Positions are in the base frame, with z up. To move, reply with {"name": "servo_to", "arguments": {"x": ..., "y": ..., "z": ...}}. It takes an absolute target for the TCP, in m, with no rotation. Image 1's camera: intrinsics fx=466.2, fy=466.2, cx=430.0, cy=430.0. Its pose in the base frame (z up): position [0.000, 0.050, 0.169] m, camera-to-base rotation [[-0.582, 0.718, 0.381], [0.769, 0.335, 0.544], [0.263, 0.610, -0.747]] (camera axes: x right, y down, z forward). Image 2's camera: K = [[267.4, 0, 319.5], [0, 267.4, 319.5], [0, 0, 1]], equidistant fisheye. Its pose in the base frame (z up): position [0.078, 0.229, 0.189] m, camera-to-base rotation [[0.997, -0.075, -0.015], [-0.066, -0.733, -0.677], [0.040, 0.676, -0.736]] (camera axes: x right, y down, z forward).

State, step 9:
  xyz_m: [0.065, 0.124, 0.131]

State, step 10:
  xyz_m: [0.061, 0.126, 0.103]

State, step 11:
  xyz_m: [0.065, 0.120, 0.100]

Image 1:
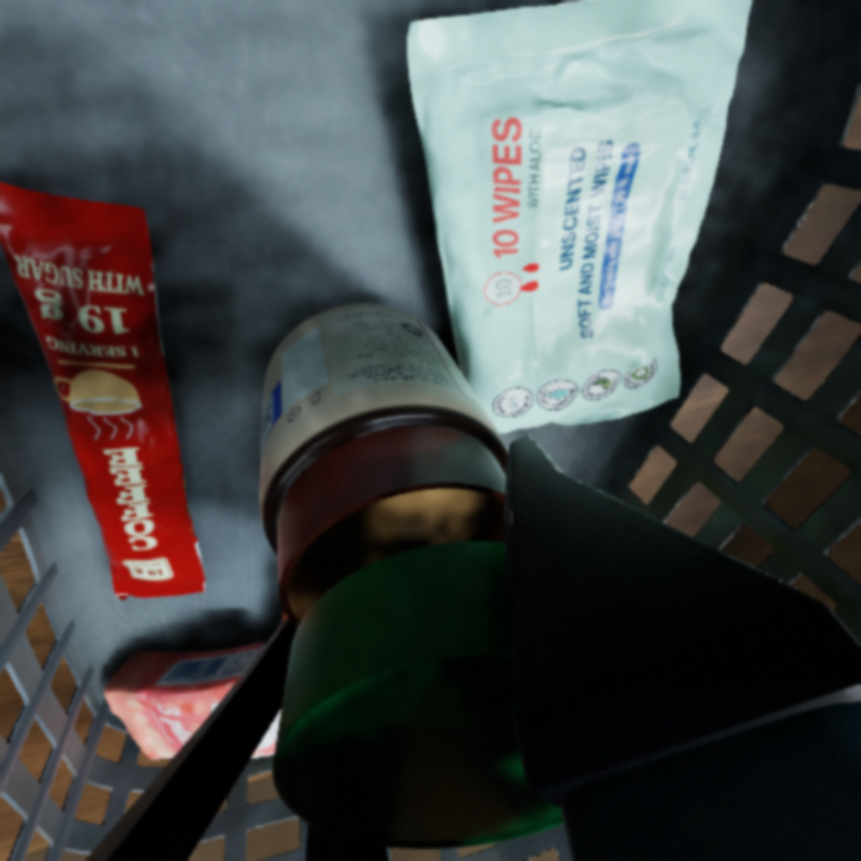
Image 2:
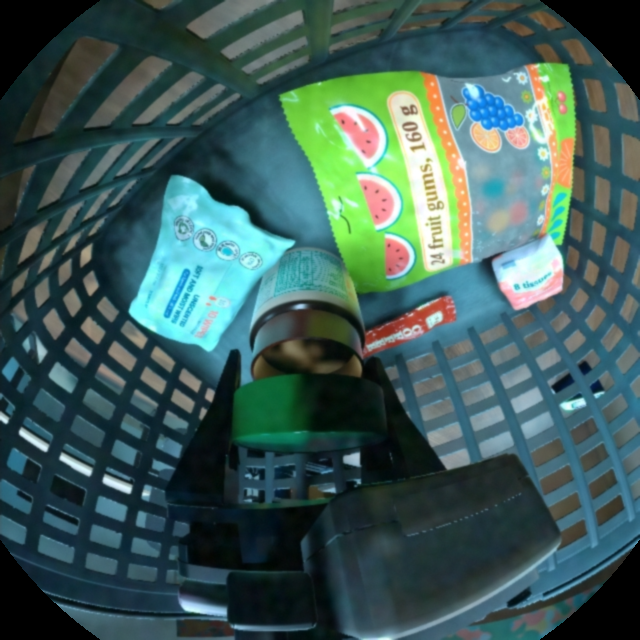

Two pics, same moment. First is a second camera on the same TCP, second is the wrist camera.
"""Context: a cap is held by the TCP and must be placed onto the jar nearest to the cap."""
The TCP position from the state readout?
[0.065, 0.120, 0.100]
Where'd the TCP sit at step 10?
[0.061, 0.126, 0.103]
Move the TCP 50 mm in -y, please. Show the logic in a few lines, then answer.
Now at [0.065, 0.120, 0.100]
Move by [0.000, -0.050, 0.000]
x: 0.065 + 0.000 = 0.065
y: 0.120 - 0.050 = 0.070
z: 0.100 + 0.000 = 0.100
So: {"name": "servo_to", "arguments": {"x": 0.065, "y": 0.070, "z": 0.100}}
